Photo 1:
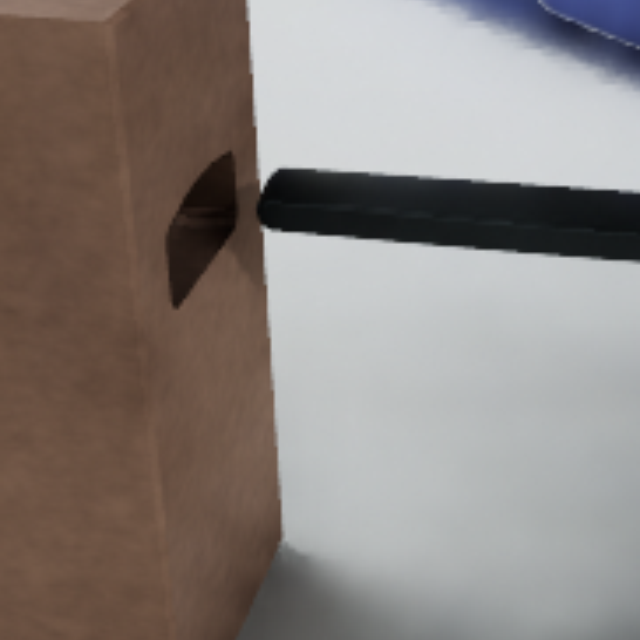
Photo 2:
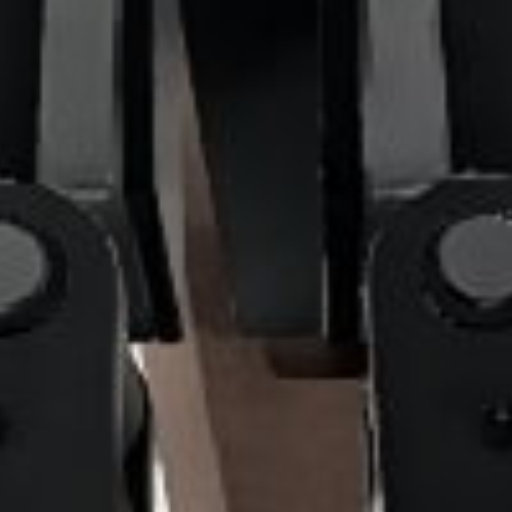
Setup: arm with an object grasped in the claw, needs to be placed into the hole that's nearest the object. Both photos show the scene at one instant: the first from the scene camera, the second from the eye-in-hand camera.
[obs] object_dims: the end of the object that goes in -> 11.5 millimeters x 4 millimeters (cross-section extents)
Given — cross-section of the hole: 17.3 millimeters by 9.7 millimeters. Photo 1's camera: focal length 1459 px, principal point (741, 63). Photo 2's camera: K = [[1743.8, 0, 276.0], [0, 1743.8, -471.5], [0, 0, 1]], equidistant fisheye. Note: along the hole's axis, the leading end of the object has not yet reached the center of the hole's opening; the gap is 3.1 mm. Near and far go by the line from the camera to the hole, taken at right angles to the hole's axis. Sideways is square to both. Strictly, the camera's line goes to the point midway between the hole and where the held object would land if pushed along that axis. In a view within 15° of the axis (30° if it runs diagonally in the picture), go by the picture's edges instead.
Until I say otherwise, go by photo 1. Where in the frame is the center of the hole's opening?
(203, 222)
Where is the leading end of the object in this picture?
(260, 195)
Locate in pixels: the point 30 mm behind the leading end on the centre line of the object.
(568, 217)
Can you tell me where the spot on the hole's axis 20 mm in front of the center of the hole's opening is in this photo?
(418, 236)
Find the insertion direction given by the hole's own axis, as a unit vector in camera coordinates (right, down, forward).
[-1.00, -0.07, 0.00]
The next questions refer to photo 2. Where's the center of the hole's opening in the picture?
(343, 337)
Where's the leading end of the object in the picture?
(285, 329)
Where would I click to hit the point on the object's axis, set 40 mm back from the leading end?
(268, 107)
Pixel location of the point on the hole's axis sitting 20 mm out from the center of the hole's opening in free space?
(381, 253)
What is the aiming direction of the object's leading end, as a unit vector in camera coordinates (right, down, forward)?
[0.04, 0.82, 0.58]
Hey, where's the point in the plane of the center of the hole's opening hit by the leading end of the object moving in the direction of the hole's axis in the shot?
(280, 341)
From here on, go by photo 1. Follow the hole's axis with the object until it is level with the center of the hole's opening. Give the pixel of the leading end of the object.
(229, 193)
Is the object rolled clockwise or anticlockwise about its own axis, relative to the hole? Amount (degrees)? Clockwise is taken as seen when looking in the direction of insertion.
Clockwise, 7°
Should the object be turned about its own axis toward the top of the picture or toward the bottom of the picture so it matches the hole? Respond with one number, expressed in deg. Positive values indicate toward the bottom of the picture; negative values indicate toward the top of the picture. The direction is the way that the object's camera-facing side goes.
7
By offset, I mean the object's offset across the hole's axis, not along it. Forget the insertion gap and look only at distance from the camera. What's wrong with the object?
Too far from the camera.
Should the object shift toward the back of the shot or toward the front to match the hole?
Toward the front
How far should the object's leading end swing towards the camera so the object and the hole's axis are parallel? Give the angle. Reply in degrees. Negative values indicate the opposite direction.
-11
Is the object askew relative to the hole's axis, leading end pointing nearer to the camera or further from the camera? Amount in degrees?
Nearer, 11°
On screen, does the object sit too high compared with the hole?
Yes
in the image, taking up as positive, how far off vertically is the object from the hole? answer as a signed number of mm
+2.9 mm
